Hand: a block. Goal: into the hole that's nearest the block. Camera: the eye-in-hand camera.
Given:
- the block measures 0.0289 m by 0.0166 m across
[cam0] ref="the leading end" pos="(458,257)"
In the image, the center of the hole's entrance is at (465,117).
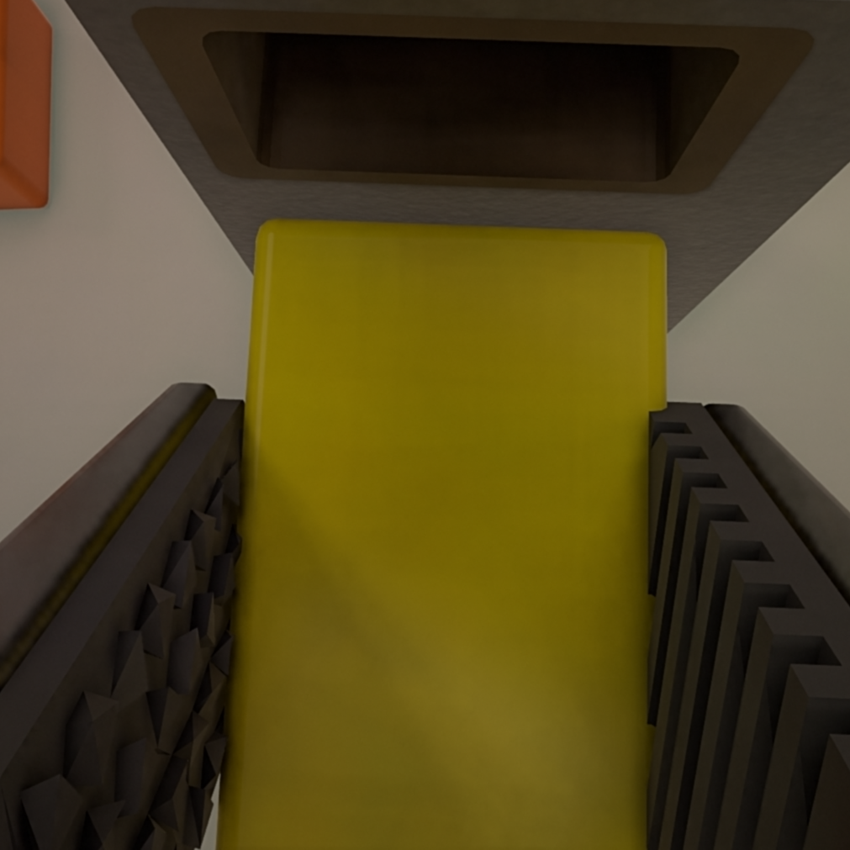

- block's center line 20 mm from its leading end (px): (449,515)
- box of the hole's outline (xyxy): [194, 29, 747, 182]
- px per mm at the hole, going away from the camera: 6.8
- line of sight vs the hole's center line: 64°
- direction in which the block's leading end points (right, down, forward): [0.04, -0.99, 0.15]
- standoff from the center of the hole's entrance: 7 mm
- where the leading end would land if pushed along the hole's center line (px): (461,175)
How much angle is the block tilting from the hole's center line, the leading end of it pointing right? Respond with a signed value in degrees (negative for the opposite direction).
0
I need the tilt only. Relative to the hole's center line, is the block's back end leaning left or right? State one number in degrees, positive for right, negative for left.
0
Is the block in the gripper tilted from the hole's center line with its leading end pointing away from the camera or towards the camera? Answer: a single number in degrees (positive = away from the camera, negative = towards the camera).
1
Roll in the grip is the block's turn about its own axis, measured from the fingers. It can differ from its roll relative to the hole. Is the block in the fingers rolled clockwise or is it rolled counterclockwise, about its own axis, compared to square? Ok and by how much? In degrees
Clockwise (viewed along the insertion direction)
clockwise, 1°
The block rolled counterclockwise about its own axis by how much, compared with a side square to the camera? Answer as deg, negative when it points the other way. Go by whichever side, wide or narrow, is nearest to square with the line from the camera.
-1
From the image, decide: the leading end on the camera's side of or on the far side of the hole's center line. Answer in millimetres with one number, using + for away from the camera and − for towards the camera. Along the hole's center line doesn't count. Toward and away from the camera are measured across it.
10
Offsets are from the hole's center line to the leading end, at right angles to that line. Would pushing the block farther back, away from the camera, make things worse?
Yes
